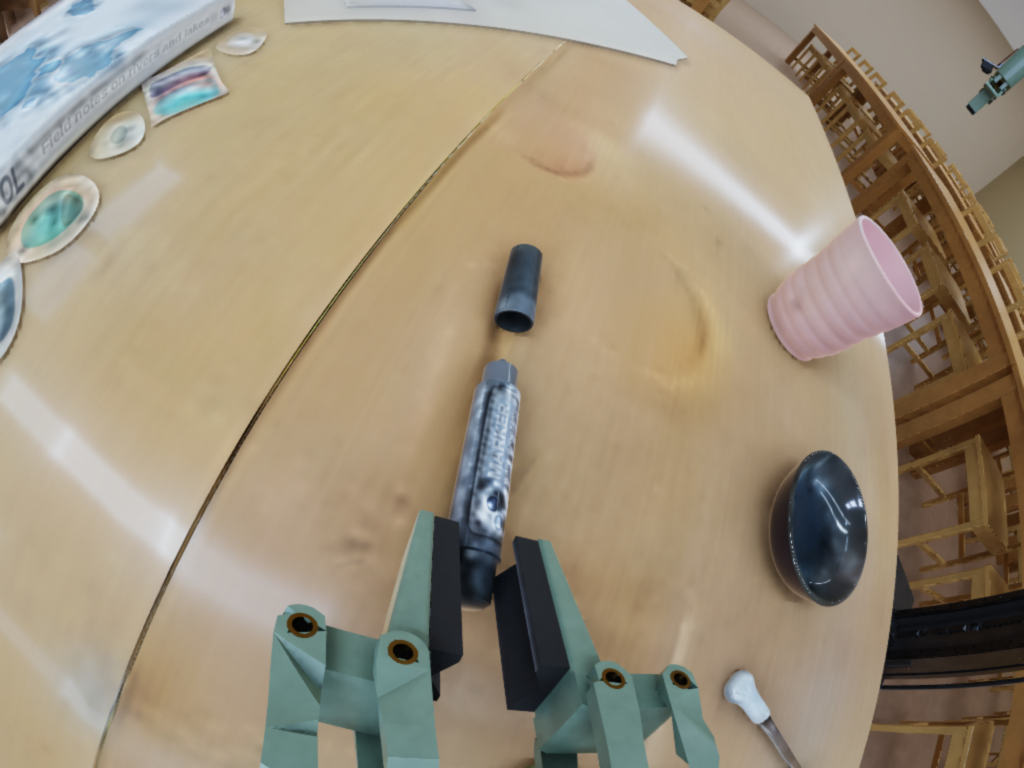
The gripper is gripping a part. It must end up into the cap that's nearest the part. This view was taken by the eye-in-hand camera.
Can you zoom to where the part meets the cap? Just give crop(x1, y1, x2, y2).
crop(370, 280, 580, 490)
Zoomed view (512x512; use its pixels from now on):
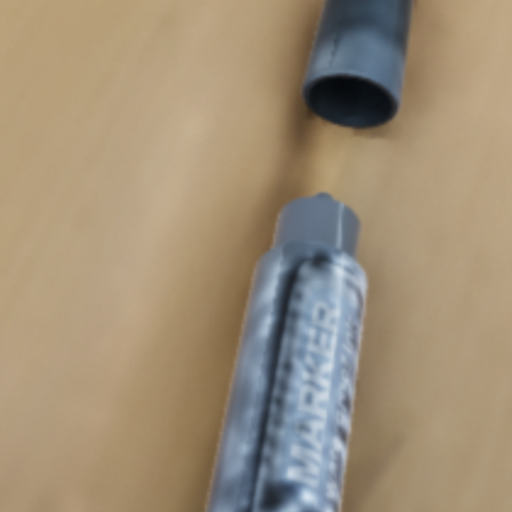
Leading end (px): (324, 195)
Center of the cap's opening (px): (350, 102)
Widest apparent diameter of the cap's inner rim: 85 px
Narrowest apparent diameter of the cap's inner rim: 47 px

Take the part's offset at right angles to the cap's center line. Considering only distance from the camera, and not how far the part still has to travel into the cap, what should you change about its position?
Move it farther from the camera

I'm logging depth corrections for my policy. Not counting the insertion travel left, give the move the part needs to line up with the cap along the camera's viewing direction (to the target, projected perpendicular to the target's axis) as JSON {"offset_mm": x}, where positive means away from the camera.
{"offset_mm": 1.8}
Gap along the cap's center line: 21.9 mm
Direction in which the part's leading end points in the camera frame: [0.10, -0.75, 0.65]
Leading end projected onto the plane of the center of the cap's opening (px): (343, 95)
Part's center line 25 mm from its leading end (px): (306, 305)

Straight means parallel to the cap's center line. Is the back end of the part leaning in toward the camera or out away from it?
toward

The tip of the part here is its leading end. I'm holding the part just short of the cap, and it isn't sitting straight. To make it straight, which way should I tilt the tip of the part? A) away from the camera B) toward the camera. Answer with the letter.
B
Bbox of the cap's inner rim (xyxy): [308, 76, 392, 125]
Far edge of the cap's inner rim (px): (345, 124)

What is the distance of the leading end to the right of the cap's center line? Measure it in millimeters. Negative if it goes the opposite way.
-1.5

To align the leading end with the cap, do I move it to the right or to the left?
Right
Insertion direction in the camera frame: [0.15, -0.88, 0.44]
